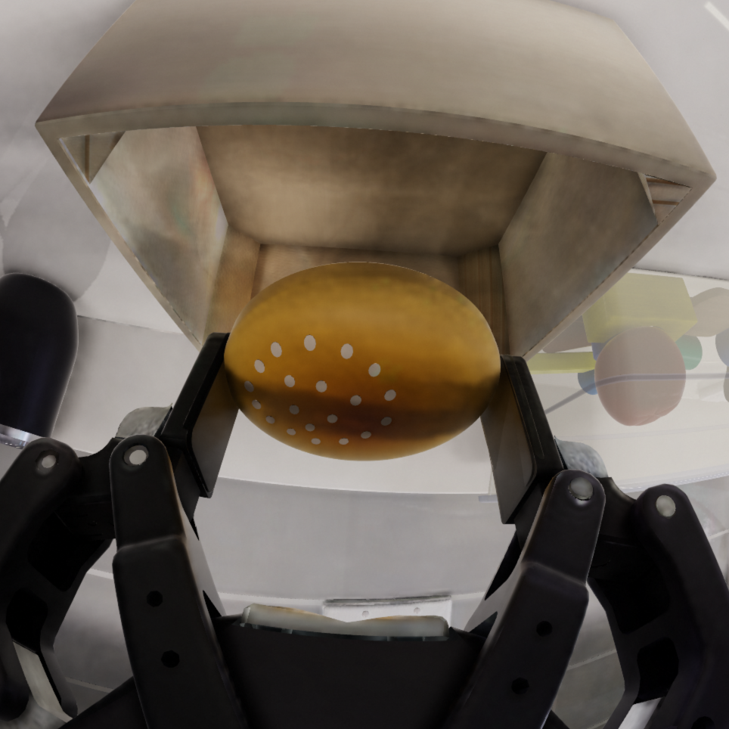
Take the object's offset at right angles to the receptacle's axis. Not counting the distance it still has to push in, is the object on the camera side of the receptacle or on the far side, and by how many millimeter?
On the camera side, 1.6 mm.
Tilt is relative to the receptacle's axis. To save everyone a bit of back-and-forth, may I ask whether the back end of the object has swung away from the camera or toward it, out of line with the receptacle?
Toward
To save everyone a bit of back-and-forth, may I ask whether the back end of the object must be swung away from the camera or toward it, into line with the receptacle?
Away
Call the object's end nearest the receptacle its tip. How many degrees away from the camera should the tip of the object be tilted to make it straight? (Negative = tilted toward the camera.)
-21.7°
